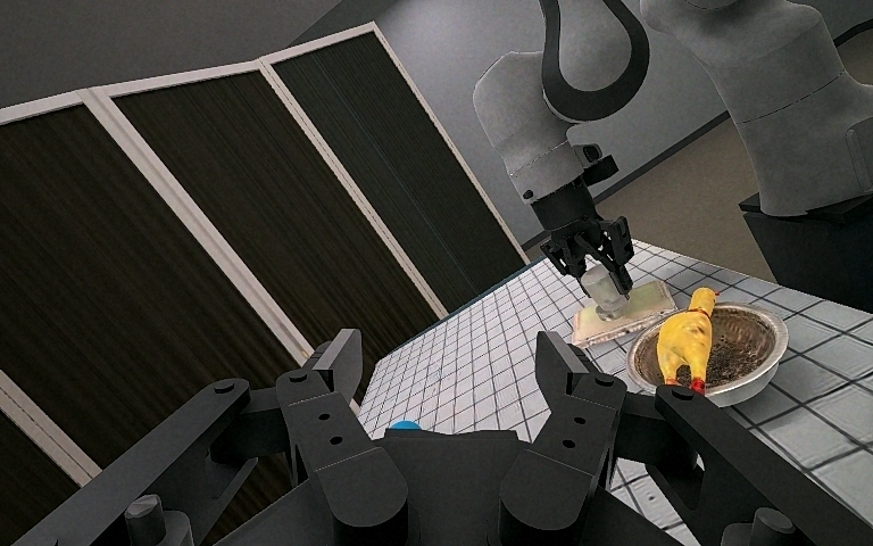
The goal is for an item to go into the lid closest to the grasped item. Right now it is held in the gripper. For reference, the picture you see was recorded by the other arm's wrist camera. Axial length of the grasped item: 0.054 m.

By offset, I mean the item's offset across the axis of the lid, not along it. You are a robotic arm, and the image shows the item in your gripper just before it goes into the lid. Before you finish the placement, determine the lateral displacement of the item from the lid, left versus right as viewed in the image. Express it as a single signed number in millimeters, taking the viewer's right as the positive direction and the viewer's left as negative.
+8.4 mm
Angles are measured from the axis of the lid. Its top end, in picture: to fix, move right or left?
right
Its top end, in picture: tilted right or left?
left
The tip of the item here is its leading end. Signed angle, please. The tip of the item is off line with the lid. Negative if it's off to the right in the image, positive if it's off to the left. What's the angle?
-3°
